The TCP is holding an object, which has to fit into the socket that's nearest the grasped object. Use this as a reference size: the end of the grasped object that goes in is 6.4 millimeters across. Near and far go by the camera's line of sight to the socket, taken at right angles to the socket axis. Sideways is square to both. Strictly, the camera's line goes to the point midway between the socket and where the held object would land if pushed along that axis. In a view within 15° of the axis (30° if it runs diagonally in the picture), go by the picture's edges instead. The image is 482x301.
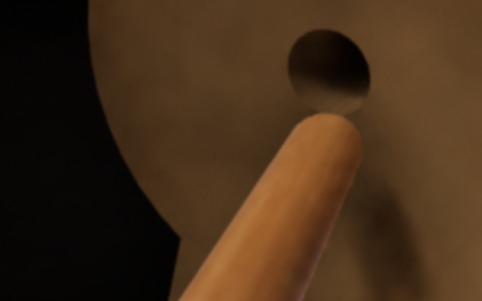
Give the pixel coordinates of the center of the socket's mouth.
x=328, y=73
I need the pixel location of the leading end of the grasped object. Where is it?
x=329, y=142
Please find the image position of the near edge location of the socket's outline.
x=359, y=48
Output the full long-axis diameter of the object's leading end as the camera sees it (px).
74 px
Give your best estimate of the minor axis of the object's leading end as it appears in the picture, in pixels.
68 px
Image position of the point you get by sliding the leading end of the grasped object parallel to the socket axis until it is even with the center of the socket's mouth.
x=361, y=115
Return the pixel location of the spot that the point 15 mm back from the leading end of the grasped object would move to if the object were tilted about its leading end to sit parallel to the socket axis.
x=215, y=236
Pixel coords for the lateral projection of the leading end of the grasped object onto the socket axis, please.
x=294, y=97
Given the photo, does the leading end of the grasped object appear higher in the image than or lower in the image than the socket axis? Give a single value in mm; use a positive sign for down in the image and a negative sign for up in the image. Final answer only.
4.3
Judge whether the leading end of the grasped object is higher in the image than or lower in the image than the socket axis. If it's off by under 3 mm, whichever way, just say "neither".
lower
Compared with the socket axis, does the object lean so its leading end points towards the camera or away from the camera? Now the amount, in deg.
away, 12°
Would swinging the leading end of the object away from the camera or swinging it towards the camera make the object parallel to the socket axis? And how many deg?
towards, 12°
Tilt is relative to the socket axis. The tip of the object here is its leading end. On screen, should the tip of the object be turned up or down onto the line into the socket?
down
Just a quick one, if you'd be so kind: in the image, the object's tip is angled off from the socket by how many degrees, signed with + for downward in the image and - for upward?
-10°
